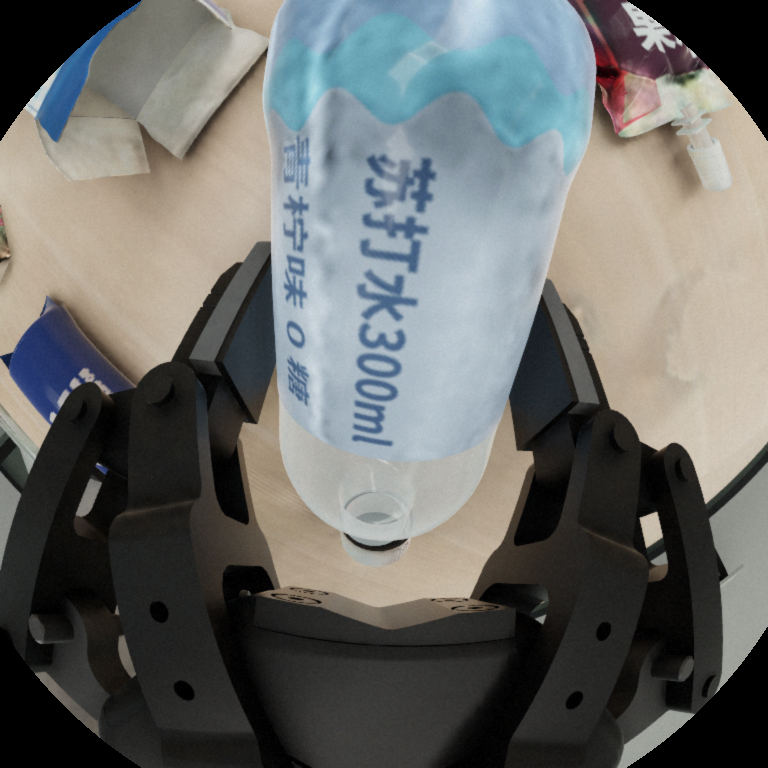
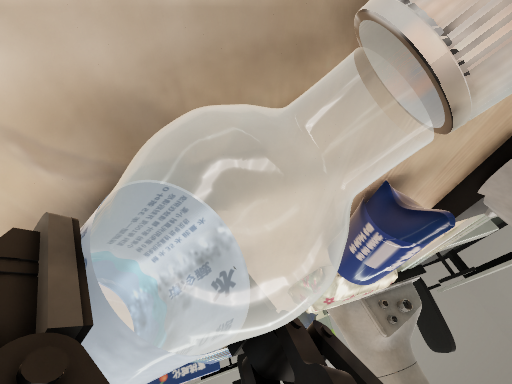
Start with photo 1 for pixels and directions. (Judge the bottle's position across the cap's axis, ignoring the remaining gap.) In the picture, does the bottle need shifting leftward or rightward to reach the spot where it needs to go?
It needs shifting rightward.
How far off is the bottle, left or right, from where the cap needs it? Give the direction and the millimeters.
1.5 mm left
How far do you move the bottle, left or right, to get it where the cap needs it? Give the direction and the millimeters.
1.5 mm right
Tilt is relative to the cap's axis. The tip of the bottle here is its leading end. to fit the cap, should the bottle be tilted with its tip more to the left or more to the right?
right
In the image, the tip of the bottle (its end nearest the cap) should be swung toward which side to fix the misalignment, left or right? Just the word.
right
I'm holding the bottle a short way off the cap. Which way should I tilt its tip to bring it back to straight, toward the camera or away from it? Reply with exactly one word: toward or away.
toward
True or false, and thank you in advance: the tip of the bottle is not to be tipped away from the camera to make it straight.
True
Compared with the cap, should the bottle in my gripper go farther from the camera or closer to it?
It should go farther from the camera.
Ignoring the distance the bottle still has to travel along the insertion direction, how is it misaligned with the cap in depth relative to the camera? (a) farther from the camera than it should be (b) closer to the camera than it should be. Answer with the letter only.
b
